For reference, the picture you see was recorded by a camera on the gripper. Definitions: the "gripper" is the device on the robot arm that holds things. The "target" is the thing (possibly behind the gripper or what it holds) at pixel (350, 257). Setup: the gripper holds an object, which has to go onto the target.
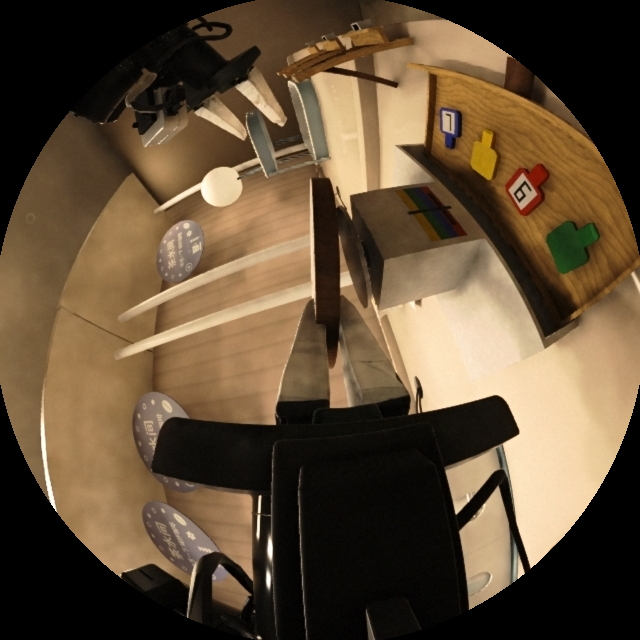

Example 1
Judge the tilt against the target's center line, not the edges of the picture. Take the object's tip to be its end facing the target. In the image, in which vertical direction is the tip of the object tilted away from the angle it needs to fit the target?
Down
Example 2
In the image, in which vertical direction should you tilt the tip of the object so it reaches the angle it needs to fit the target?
Up
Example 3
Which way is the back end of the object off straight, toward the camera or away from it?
Toward the camera, by 3.7°.
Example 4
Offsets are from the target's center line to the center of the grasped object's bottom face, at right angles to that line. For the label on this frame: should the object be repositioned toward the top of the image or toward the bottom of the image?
Top
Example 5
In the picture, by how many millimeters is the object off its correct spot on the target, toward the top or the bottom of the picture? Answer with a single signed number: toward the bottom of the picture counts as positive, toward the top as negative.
+6.3 mm
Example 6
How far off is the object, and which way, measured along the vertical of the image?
6.3 mm toward the bottom
